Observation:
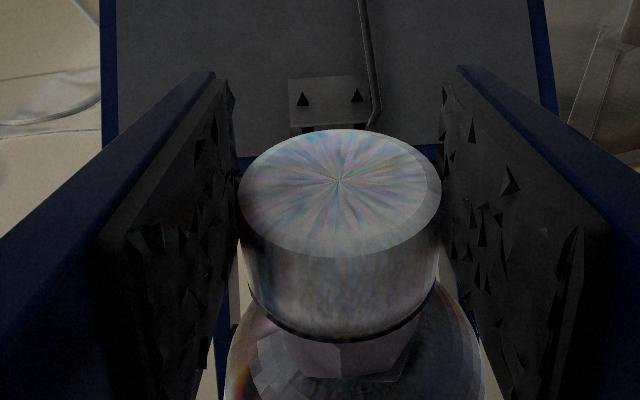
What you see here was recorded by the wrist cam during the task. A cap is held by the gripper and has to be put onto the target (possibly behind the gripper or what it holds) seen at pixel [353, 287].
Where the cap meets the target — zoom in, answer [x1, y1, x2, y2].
[160, 50, 510, 400]
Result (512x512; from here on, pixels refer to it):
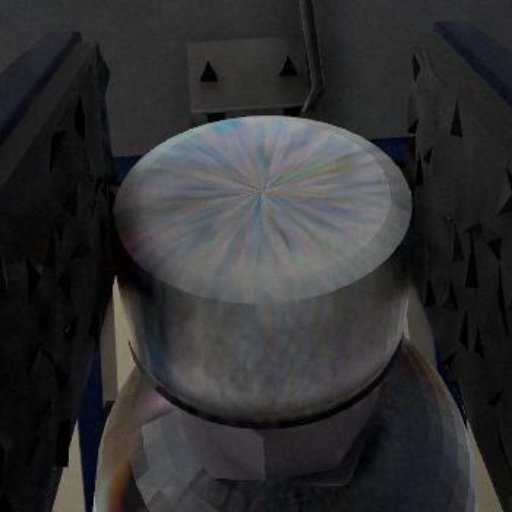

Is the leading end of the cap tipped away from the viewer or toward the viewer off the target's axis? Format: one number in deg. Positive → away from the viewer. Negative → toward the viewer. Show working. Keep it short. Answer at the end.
Leading end at [264, 314]
10 mm back along its center line: [262, 251]
If it were straight, that would be at [263, 265]
The difference has a component of 15.0 px away from the viewer
At about 7.53 px/mm, that's 15.0 / 7.53 = 2.0 mm
Its tail end leans asin(2.0 / 10) = 12° that way, so its leading end points toward the viewer
So: -12

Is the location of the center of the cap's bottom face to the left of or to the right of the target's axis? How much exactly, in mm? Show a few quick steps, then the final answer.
Leading end at [264, 314], target at [282, 347]
Gap along the axis ≈ 18.1 mm
Pushed straight on, it lands at [266, 387]
Its miss has a component of 16.6 px to the left
Scale that way ≈ 7.39 px/mm
Offset = 16.6 / 7.39 = 2.2 mm
So: left, 2.2 mm

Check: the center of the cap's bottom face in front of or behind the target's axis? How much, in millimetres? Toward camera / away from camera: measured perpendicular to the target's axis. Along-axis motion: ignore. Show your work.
Leading end at [264, 314], target at [282, 347]
Gap along the axis ≈ 18.1 mm
Pushed straight on, it lands at [266, 387]
Its miss has a component of 39.9 px toward the viewer
Scale that way ≈ 6.59 px/mm
Offset = 39.9 / 6.59 = 6.1 mm
So: in front, 6.1 mm
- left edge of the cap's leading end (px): [128, 316]
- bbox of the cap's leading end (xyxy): [128, 225, 402, 429]
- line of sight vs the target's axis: 30 deg
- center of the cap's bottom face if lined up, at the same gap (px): [283, 272]
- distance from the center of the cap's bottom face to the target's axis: 6.5 mm
